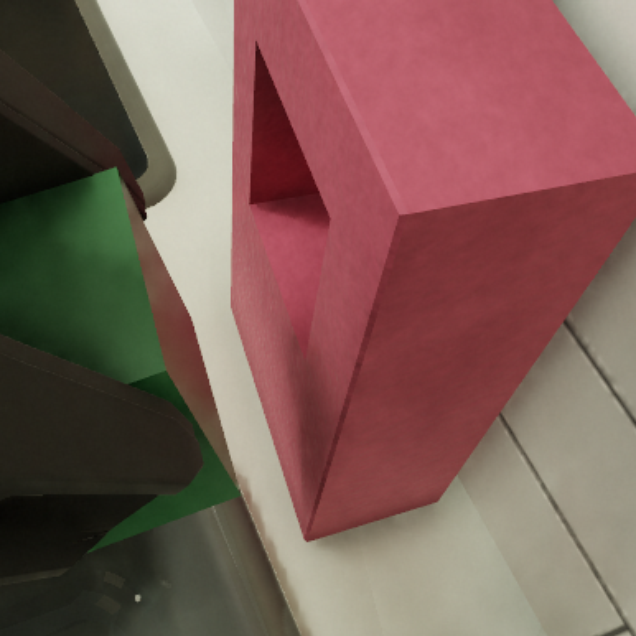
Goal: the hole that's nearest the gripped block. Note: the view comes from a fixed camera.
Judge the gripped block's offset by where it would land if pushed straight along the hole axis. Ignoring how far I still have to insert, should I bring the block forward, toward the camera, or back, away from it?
I should bring it back.

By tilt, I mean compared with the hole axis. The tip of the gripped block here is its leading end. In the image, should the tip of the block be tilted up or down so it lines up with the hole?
down

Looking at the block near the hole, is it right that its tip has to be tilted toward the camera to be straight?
No

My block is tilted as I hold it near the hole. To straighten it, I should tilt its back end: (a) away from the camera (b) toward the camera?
b

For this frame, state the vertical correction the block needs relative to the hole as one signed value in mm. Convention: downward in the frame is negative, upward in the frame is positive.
+17.0 mm

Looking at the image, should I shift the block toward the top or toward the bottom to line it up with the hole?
Shift it toward the top of the image.
